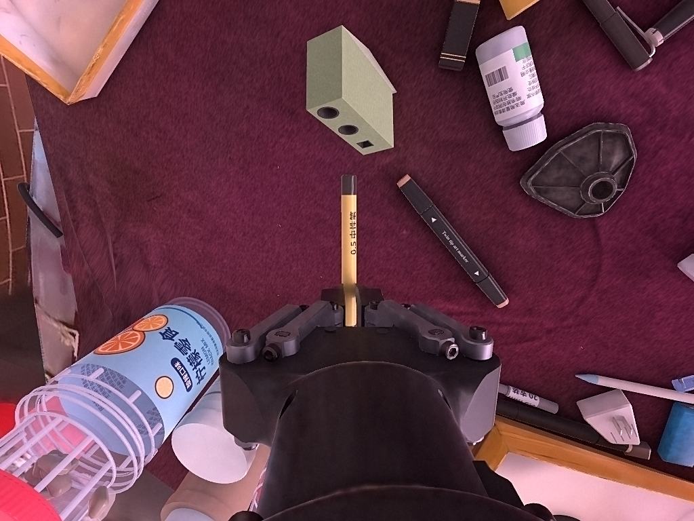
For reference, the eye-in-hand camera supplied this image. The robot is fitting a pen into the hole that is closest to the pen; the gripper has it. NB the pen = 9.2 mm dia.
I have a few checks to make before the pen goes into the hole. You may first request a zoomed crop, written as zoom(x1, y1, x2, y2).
zoom(290, 70, 440, 220)
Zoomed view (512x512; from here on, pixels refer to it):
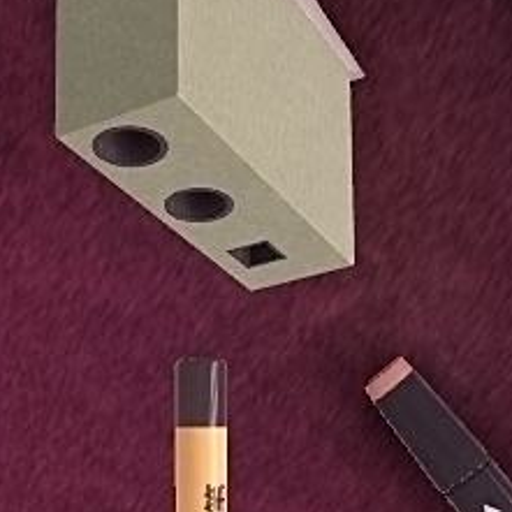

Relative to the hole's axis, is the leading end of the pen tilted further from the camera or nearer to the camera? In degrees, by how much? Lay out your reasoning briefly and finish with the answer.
If it were straight, the pen would be seen about 68° from end-on
It's seen about 87° from end-on
Its rear end leans 87 - 68 = 19° further from the camera, so its leading end points nearer to the camera
=> 19 deg nearer

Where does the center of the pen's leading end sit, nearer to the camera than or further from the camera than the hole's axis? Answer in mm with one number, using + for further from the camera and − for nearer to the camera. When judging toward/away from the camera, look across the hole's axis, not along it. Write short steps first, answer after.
Leading end at [201, 358], hole at [199, 205]
Gap along the axis ≈ 31.9 mm
Pushed straight in, it lands at [200, 189]
Its miss has a component of 15.6 px nearer to the camera
Scale that way ≈ 2.77 px/mm
Offset = 15.6 / 2.77 = 5.6 mm
=> -5.6

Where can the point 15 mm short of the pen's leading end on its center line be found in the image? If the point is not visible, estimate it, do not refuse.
[201, 444]

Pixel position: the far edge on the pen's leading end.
[201, 360]

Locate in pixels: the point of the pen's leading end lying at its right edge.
[227, 358]

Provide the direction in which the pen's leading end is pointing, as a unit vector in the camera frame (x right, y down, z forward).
[0.00, -0.99, -0.17]
